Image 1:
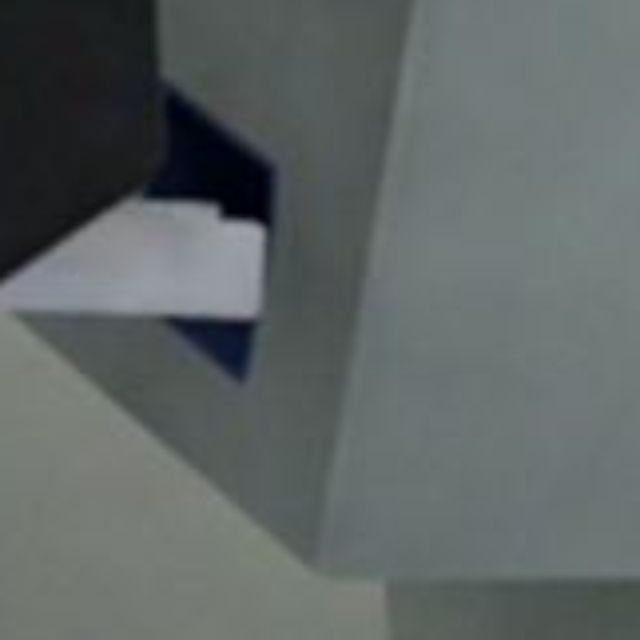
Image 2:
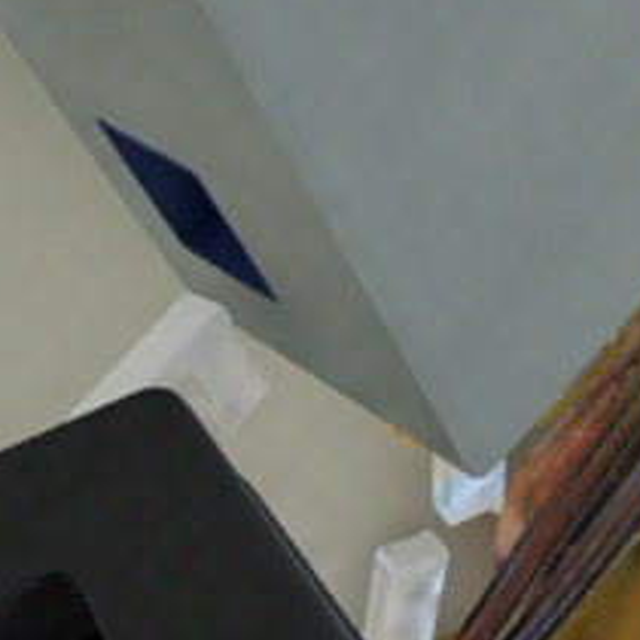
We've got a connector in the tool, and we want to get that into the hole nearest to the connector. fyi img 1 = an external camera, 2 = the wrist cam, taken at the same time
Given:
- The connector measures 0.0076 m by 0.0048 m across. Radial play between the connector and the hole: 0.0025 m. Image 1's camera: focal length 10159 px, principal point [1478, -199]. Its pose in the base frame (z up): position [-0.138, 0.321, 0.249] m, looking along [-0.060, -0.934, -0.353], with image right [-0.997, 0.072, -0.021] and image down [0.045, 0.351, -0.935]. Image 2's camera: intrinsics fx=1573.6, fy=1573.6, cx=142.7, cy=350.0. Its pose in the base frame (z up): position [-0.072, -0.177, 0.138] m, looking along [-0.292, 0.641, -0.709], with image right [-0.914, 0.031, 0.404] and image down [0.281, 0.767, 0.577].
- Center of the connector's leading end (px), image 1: [240, 261]
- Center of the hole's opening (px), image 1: [203, 231]
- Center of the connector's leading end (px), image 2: [235, 335]
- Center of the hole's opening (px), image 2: [188, 213]
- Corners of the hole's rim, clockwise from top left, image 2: [99, 122], [195, 175], [276, 301], [183, 245]
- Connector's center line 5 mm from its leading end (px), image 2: [184, 390]
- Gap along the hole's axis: 2.6 mm
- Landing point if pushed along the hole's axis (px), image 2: [261, 307]
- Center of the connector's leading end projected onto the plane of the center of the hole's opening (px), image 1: [291, 261]

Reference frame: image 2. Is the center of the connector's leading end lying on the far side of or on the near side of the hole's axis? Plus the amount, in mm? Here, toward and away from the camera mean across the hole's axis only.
Far side, 5.3 mm

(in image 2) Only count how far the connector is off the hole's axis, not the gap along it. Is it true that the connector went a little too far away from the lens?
Yes

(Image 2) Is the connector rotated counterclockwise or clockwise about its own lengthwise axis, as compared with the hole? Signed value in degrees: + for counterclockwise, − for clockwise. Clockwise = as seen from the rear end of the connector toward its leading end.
+16

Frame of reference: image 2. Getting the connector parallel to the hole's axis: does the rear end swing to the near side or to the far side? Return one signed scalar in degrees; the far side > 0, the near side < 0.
+1

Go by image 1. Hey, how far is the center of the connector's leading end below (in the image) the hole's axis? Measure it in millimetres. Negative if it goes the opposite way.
+1.4

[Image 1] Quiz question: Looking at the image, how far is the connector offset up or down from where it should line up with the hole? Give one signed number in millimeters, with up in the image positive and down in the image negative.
-1.4 mm
